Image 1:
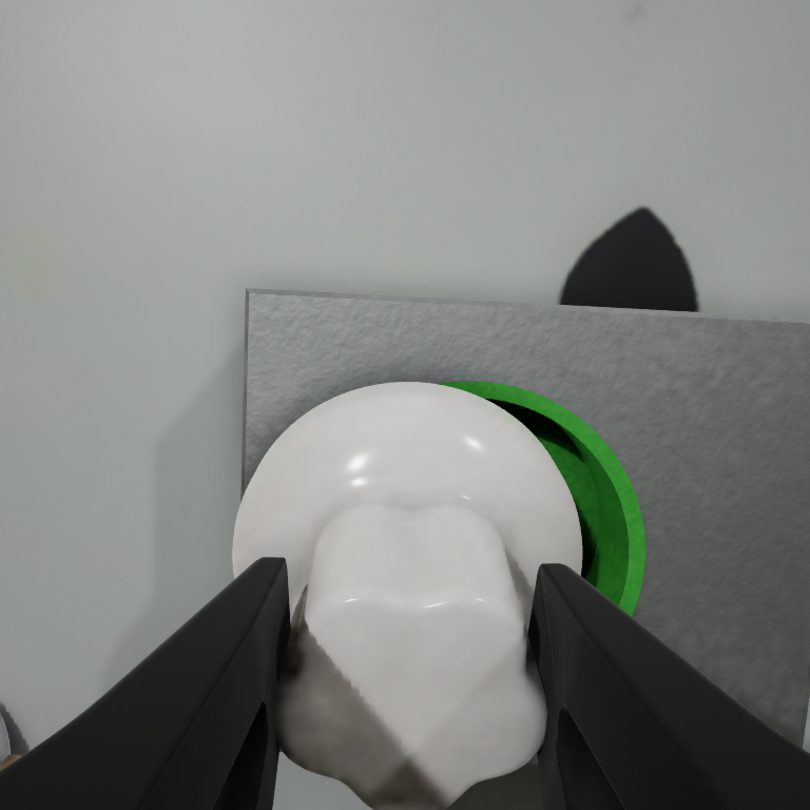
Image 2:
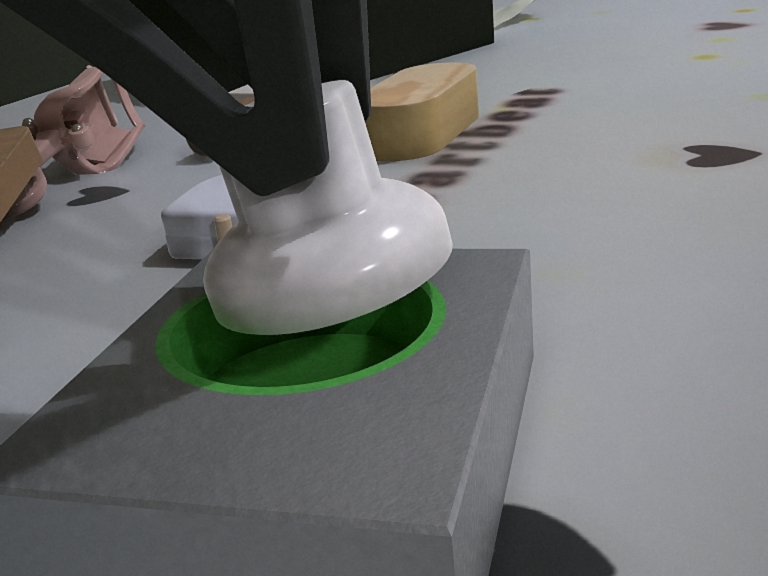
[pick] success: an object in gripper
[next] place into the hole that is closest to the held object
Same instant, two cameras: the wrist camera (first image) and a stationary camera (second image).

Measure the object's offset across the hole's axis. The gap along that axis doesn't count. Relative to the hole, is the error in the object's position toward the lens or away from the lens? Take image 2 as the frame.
Away from the lens

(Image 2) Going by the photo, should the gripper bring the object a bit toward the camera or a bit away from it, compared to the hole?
A bit toward the camera, 7.6 mm.

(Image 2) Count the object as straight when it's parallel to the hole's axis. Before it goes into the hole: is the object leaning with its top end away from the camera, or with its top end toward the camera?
away

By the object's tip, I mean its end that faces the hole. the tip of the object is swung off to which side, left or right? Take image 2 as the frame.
right

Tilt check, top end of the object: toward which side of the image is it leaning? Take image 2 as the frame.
Left

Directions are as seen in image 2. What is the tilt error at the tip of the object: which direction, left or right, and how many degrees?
Right, 9°

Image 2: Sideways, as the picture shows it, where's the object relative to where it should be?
Too far right
